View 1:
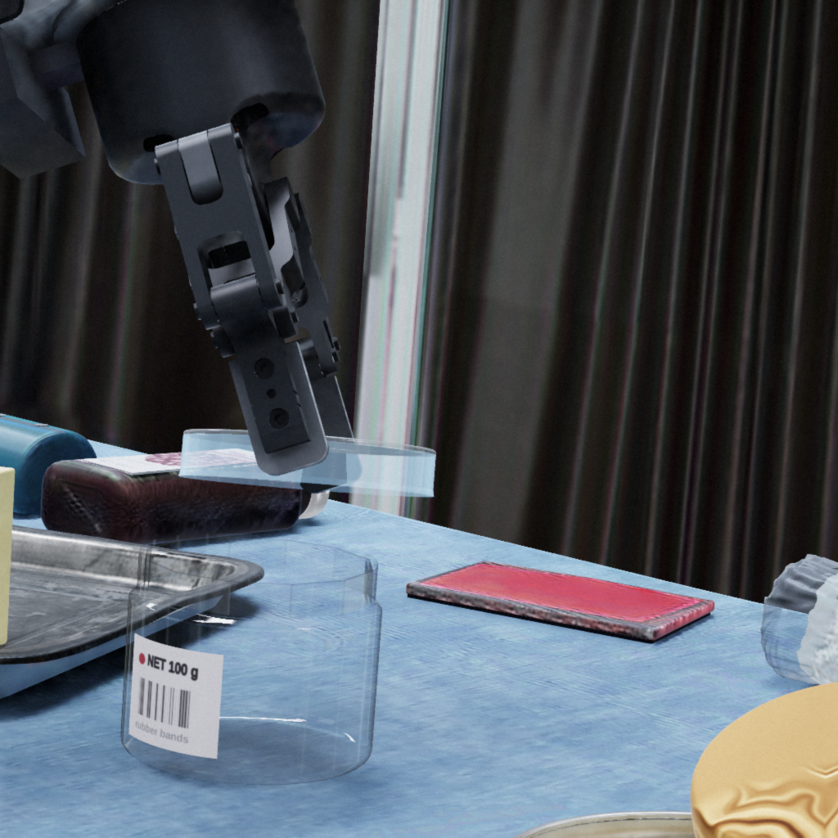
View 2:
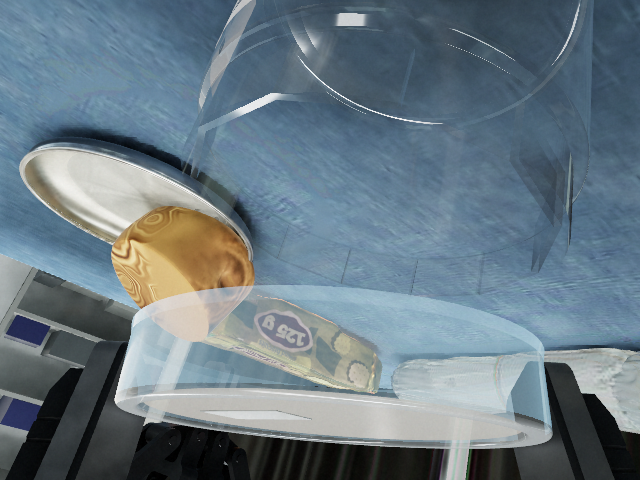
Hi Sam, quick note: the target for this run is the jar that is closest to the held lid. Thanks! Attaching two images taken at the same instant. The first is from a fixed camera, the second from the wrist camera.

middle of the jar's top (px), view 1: [259, 559]
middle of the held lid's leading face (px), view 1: [306, 486]
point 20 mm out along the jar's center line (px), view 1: [263, 499]
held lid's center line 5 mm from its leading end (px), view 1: [307, 471]
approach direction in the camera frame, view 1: [-0.07, 0.99, 0.13]
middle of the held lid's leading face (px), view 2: [333, 355]
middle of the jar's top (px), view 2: [360, 225]
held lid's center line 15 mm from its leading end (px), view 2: [328, 429]
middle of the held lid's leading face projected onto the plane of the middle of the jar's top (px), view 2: [359, 252]
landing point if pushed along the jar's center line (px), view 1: [301, 562]
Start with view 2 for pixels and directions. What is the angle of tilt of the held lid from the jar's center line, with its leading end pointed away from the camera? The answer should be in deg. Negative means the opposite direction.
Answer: 1
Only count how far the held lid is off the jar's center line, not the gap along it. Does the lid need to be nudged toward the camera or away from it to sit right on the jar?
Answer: Toward it
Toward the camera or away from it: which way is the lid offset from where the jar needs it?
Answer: Away
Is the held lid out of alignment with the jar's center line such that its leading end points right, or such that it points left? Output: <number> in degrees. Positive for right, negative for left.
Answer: -11
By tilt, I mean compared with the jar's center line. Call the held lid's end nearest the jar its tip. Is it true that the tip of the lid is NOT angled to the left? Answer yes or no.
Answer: no
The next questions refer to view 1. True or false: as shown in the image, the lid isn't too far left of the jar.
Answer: True
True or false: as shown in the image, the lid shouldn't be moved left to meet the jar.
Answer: False
